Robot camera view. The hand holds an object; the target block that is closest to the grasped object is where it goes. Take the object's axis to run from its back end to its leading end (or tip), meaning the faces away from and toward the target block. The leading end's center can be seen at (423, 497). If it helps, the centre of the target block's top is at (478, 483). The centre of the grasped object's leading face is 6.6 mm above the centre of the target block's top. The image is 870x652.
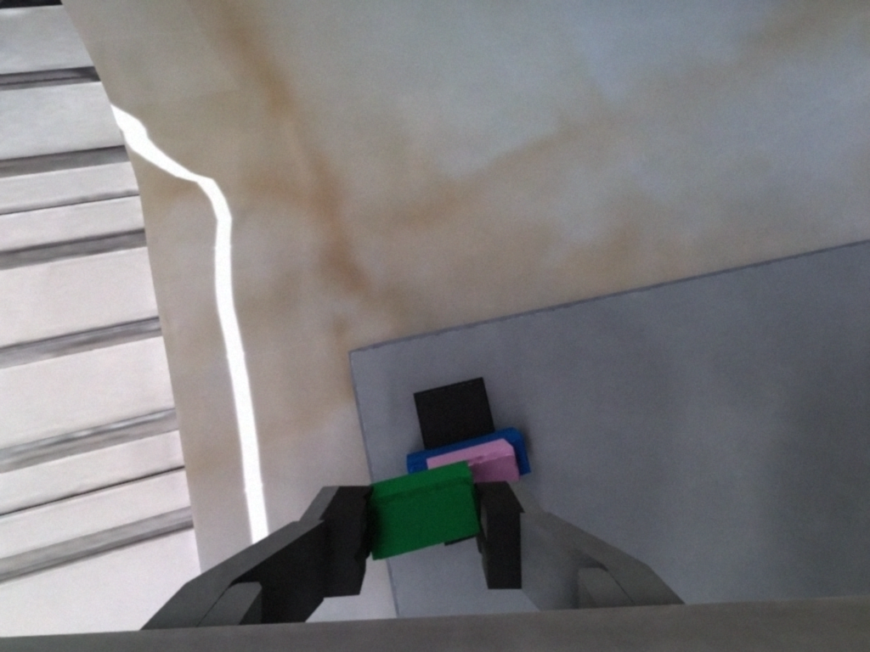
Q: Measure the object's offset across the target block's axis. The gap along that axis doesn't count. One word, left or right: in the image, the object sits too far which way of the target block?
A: left
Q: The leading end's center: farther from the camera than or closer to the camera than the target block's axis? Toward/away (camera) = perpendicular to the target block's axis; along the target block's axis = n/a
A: Closer
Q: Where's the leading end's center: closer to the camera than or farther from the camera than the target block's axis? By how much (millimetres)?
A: Closer, 6.1 mm
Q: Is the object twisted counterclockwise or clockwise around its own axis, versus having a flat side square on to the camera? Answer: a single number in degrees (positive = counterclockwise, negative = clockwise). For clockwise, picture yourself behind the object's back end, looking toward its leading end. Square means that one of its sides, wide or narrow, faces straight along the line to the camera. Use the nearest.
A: 13
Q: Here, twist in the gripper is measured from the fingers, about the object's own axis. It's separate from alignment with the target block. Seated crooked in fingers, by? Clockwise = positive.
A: -12°
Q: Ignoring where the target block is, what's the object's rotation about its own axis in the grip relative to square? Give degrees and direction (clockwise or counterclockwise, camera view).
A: 12° counterclockwise
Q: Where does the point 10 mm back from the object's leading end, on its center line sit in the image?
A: (423, 517)
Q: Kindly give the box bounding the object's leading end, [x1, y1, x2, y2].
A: [368, 459, 477, 536]
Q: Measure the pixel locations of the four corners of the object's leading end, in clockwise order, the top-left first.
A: (368, 484), (466, 459), (477, 509), (378, 536)
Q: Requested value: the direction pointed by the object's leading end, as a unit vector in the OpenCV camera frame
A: [-0.04, 0.08, 1.00]
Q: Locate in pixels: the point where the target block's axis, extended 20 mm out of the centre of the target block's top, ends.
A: (497, 520)
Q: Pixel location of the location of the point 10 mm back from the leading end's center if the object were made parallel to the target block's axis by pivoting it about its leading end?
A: (425, 517)
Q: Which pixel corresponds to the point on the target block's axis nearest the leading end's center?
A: (483, 493)
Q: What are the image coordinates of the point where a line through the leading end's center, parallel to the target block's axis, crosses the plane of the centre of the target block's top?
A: (422, 486)
